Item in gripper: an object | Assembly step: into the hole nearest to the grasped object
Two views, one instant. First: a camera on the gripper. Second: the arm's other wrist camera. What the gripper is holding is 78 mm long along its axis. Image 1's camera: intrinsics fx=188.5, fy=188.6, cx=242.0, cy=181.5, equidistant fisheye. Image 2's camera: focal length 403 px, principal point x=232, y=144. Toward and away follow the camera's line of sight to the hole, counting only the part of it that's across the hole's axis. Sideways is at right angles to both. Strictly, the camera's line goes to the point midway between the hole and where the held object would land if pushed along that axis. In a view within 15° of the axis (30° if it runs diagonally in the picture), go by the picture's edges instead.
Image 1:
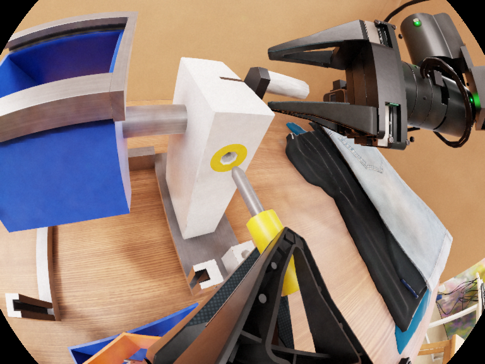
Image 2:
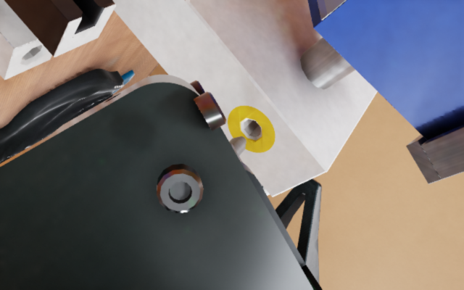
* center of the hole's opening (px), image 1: x=229, y=158
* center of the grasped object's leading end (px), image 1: x=234, y=168
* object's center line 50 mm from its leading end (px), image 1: x=272, y=240
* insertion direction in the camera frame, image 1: [-0.43, -0.77, 0.47]
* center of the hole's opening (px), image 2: x=250, y=129
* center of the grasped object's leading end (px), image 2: x=242, y=139
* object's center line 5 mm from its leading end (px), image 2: x=237, y=145
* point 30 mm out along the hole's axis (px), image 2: x=216, y=164
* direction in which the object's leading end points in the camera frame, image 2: [0.49, -0.52, 0.70]
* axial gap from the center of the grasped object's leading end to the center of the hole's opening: 8.7 mm
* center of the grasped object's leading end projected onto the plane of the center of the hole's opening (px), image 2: x=251, y=130
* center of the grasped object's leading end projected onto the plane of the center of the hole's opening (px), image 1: x=229, y=158
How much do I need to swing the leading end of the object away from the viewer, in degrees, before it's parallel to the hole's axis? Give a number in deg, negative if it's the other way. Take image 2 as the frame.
-2.0
